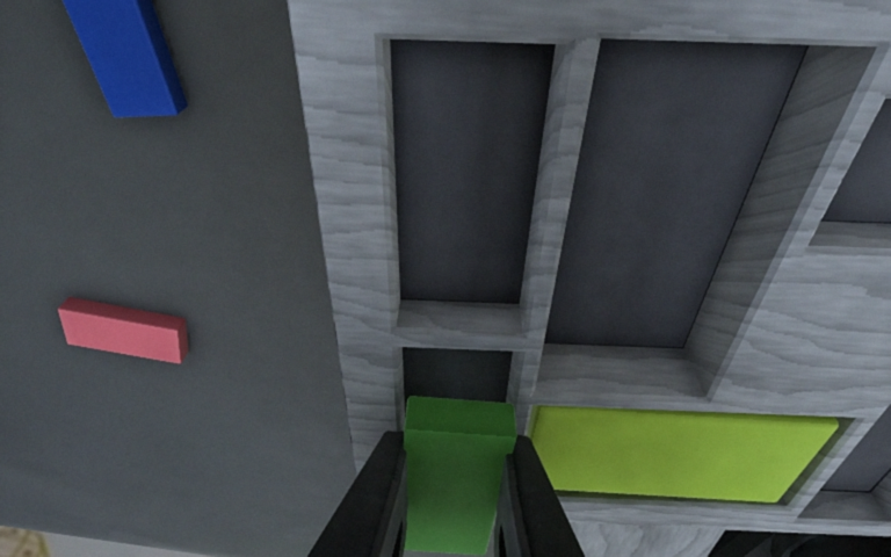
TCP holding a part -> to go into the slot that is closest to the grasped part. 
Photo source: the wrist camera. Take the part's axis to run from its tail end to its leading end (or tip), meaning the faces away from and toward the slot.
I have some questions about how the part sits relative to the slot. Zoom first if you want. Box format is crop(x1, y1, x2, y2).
crop(230, 217, 570, 557)
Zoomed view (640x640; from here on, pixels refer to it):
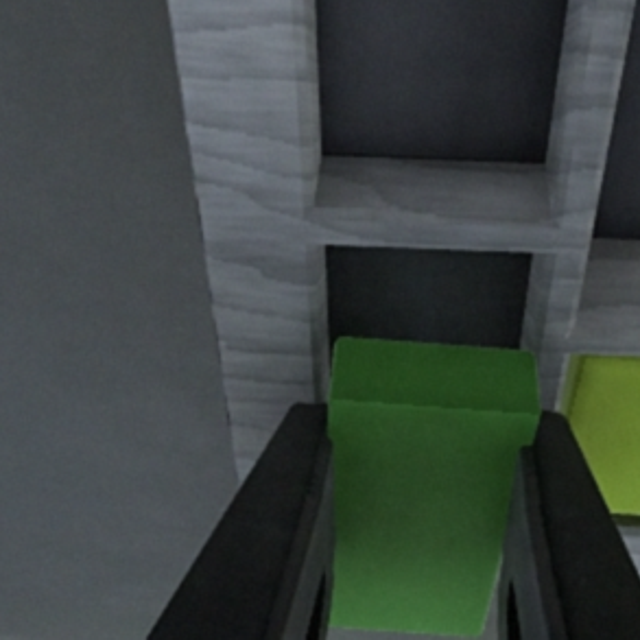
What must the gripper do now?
Turn the part 3° counterclockwise, as seen from its tail end. Shift the part 7.1 mm toward the camera. Then slide it straight in.
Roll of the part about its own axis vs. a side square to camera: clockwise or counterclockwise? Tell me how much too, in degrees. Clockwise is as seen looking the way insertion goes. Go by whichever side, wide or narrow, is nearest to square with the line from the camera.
Clockwise, 4°
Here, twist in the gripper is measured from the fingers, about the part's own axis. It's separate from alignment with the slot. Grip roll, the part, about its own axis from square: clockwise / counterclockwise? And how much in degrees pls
Clockwise, 2°
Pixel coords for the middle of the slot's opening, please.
(422, 407)
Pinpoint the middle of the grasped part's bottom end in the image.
(417, 469)
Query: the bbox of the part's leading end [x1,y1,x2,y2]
[323, 332, 536, 575]
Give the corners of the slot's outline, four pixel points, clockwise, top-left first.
(312, 248), (551, 258), (507, 529), (324, 521)
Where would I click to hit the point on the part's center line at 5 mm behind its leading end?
(416, 512)
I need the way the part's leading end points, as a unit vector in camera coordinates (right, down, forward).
[0.03, -0.61, 0.79]
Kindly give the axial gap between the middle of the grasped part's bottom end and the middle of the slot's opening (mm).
2.7 mm
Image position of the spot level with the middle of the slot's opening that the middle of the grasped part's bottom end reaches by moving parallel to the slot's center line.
(417, 447)
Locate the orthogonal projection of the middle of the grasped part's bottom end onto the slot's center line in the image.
(422, 429)
